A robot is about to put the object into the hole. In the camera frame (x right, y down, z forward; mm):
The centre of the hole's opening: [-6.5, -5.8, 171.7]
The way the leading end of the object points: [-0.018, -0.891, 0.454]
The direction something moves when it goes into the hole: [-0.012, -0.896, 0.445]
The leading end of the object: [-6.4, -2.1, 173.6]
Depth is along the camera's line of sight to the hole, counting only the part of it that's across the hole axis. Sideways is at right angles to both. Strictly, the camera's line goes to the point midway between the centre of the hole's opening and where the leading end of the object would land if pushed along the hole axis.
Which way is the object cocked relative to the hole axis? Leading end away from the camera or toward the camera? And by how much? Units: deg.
away, 0.6°

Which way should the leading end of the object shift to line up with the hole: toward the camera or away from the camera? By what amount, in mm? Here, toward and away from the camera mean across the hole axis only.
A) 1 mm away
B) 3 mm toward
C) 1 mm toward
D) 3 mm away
B

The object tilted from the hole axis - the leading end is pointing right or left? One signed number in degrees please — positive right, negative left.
-0.3
